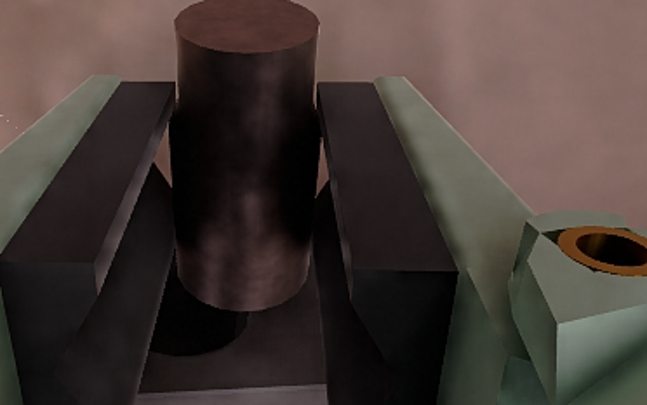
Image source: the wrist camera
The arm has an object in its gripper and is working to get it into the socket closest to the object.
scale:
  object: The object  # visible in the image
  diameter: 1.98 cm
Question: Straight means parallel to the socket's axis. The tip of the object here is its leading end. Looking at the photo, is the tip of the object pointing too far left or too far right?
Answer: It's pointing too far right.
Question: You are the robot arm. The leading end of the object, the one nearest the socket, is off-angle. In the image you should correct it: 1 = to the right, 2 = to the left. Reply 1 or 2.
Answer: 2
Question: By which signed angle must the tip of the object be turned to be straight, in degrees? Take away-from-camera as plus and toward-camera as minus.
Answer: +3°
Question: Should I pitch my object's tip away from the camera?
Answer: Yes.
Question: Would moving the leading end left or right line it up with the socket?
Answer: left
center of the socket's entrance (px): (182, 298)
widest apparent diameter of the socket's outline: 146 px
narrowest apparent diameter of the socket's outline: 108 px
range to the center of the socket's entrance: 11.2 cm
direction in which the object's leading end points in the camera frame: [0.00, 0.77, 0.64]
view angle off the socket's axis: 42°
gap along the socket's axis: 9.0 mm
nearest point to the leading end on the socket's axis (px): (183, 258)
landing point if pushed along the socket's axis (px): (237, 304)
